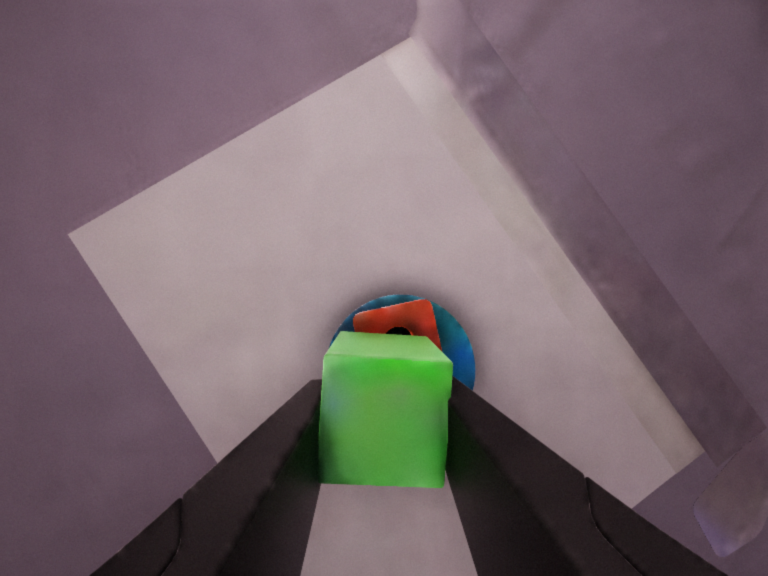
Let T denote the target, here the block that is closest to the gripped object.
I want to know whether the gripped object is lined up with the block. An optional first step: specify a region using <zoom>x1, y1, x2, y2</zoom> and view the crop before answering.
<zoom>220, 270, 500, 550</zoom>
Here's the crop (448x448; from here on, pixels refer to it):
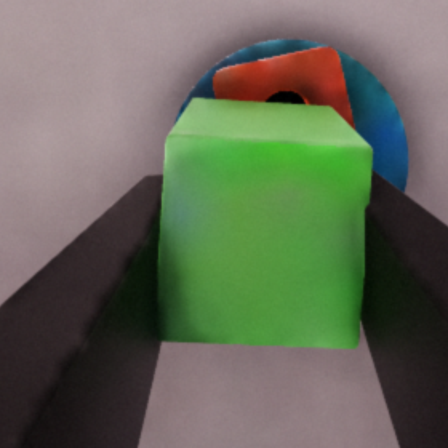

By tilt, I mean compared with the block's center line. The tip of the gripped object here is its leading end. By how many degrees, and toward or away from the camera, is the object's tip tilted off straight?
3.9 degrees, toward the camera.

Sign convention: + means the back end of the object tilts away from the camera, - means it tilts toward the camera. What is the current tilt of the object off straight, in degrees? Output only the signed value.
+3.9

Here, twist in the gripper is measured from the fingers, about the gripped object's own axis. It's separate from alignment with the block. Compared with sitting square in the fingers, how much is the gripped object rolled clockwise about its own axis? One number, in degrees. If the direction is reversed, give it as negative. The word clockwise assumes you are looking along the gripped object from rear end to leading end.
+5.2

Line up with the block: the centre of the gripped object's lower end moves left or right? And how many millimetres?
right, 7.5 mm

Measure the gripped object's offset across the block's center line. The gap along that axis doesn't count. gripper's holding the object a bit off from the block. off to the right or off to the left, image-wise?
to the left

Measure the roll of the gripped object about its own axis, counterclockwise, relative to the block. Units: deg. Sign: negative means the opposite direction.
-15.7

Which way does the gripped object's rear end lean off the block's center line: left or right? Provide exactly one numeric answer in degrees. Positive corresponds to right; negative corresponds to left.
-1.3

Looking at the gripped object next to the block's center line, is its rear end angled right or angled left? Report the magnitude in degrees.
left, 1.3°
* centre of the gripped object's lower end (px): [257, 171]
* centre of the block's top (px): [297, 167]
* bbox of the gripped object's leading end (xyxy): [182, 96, 332, 244]
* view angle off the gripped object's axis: 19.6°
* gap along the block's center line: 1.3 mm
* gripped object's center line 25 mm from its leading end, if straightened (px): [263, 223]
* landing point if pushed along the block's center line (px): [257, 169]
